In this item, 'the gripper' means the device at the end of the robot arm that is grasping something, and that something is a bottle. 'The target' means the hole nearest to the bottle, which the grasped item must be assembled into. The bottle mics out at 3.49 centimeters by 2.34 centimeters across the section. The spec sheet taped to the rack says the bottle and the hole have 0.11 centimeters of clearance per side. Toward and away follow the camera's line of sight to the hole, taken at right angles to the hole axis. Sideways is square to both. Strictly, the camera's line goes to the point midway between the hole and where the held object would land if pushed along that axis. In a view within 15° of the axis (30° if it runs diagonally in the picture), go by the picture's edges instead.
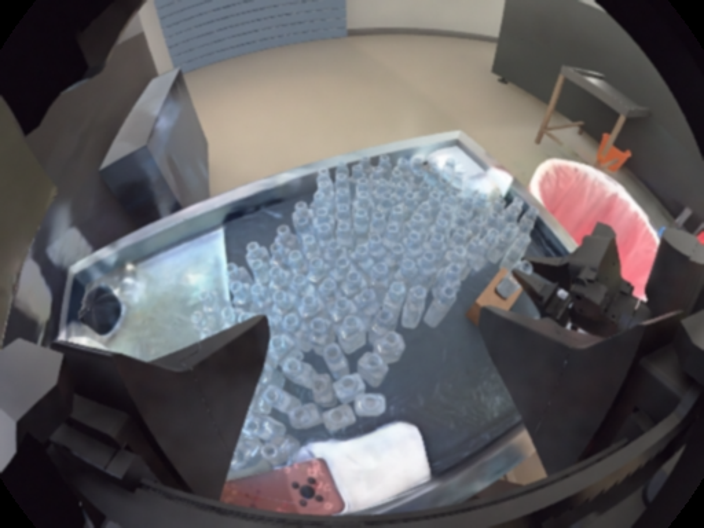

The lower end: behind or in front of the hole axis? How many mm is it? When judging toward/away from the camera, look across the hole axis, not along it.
Can't tell exactly from this view: probably between 4.0 mm in front and 8.0 mm behind. I'd look again from closer, or from another side.
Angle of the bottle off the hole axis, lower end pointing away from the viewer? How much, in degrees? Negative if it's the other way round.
16
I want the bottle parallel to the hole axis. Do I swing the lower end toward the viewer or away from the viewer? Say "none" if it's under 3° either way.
Toward
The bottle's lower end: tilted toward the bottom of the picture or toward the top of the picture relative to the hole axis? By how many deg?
Up, 3°
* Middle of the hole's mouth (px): x=505, y=288
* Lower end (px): x=506, y=286
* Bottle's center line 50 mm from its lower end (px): x=518, y=275
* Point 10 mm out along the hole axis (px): x=507, y=285
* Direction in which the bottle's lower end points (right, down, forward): [0.21, 0.35, 0.91]
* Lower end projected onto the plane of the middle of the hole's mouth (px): x=504, y=288
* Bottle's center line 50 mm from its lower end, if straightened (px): x=522, y=267
